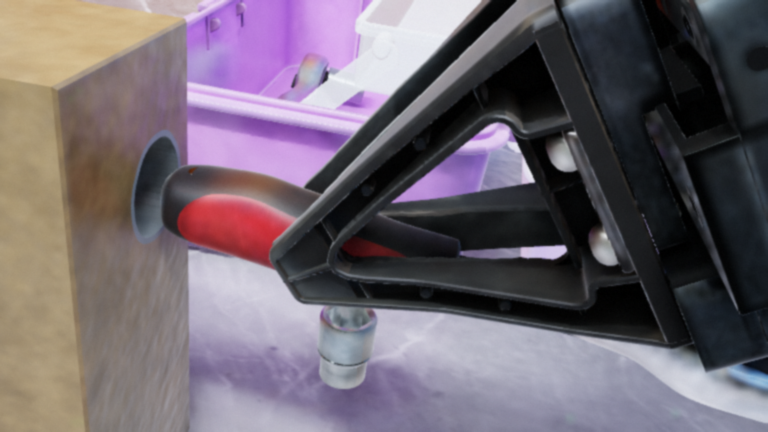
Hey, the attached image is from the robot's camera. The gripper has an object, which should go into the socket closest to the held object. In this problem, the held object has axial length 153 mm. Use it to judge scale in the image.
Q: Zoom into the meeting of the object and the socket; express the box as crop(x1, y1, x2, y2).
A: crop(70, 0, 460, 390)
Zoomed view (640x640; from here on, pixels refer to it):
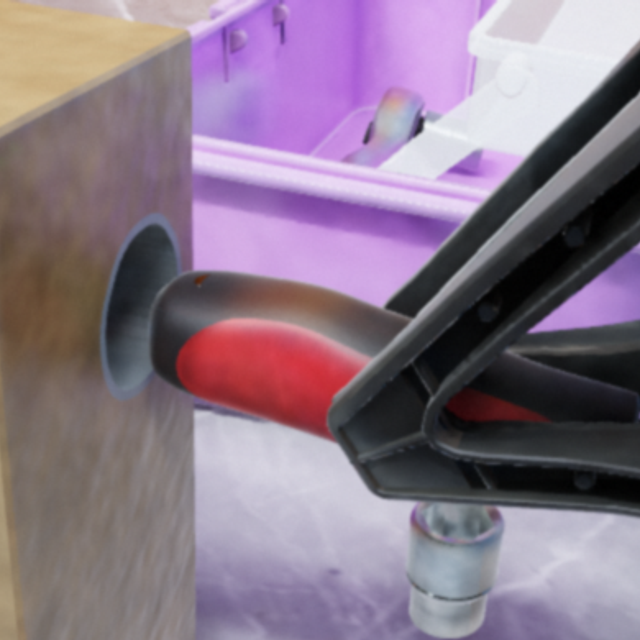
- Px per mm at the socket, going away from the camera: 2.9
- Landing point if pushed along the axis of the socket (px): [151, 315]
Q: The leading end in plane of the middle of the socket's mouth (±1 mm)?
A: Yes
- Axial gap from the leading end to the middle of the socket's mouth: 1 mm
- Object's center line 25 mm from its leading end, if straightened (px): [330, 348]
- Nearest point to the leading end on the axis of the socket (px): [150, 308]
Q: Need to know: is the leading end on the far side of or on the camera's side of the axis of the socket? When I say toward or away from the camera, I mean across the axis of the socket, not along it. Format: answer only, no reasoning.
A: Far side
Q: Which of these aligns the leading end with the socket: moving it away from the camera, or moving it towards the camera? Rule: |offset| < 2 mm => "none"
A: Towards
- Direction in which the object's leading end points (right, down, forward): [-0.96, -0.28, 0.04]
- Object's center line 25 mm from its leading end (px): [327, 365]
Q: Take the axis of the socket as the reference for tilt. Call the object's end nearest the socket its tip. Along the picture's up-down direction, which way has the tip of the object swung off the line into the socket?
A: Upward
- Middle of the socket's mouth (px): [144, 307]
